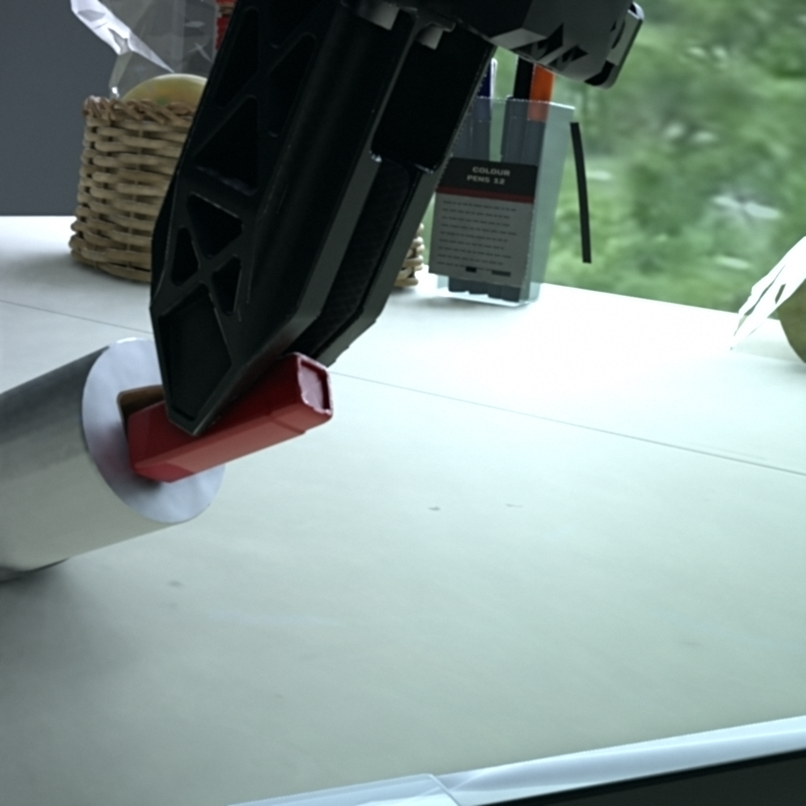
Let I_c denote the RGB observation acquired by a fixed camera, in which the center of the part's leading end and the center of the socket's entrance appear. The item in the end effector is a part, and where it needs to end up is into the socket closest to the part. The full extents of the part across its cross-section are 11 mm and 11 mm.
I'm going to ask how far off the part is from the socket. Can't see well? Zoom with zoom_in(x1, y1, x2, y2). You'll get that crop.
zoom_in(20, 300, 330, 610)
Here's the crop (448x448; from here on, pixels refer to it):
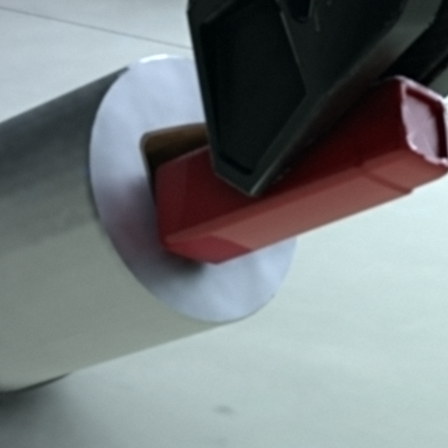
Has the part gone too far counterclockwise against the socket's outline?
No
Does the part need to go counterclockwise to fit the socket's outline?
Yes
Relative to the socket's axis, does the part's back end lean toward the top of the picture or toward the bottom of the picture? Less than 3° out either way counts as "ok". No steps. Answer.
ok
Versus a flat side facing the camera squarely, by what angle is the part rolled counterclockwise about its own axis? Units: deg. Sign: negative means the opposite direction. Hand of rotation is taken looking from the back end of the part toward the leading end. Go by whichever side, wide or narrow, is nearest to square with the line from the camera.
-28
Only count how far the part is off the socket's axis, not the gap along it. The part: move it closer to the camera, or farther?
Farther
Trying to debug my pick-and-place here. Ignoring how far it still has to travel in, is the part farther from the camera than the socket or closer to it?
Closer
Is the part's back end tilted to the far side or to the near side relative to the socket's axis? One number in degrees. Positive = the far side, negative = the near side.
6
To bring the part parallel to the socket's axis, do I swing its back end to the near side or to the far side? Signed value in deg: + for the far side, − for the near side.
-6
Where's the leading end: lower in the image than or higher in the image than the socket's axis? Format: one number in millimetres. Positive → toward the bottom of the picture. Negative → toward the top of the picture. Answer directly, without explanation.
3
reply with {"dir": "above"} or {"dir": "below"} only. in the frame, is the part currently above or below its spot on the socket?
{"dir": "below"}
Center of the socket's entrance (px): (200, 187)
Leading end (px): (188, 216)
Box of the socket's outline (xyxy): [138, 122, 258, 256]
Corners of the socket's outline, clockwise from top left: (138, 136), (224, 122), (258, 235), (174, 256)
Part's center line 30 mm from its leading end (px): (390, 137)
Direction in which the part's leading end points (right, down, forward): [-0.84, 0.31, 0.45]
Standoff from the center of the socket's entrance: 1 mm
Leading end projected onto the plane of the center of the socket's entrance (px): (181, 218)
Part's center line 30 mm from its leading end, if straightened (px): (375, 148)
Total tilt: 7°
